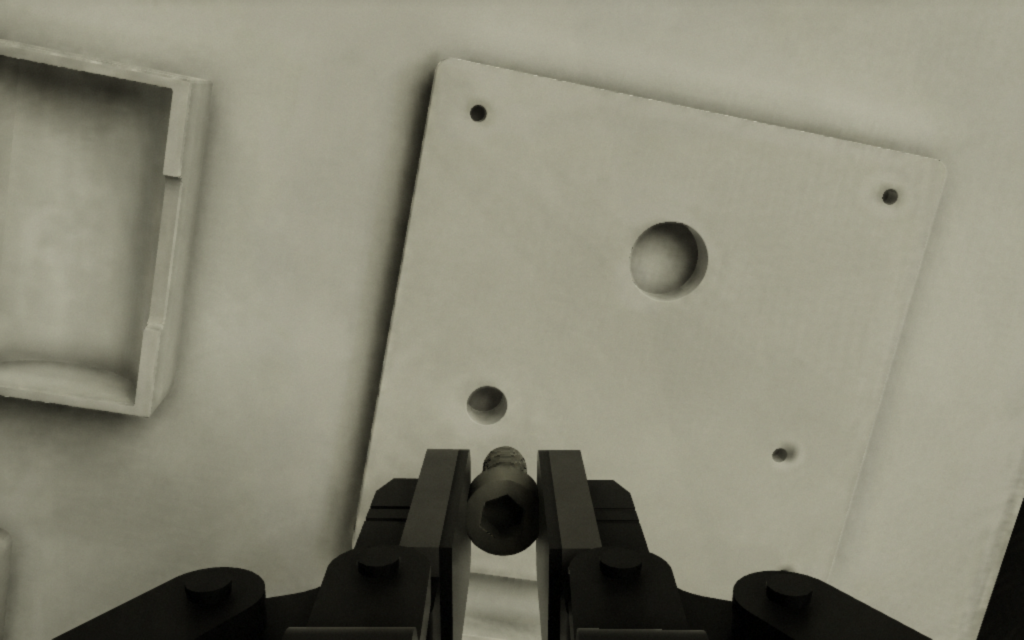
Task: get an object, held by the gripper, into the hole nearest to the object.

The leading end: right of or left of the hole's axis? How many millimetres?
right, 1 mm
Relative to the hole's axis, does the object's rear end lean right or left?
left
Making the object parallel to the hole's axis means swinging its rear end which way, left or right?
right
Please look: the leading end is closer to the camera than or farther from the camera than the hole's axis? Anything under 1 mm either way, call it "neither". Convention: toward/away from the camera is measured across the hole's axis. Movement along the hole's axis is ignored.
neither
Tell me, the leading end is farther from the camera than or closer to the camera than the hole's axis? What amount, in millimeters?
0 mm
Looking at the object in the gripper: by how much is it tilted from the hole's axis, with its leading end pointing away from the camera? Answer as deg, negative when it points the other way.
+7
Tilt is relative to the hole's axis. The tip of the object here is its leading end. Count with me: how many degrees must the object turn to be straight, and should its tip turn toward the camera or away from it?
7 degrees, toward the camera.
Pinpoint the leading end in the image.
(504, 467)
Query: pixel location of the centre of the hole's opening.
(486, 405)
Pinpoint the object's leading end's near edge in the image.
(500, 446)
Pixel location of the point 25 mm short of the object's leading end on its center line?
(503, 512)
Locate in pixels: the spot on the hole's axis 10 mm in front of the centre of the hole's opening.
(490, 421)
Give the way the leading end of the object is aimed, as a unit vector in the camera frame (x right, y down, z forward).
[0.00, -0.13, 0.99]
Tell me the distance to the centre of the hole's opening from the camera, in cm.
21.2 cm
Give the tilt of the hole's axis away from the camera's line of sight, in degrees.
19°
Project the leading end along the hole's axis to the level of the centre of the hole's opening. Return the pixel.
(489, 407)
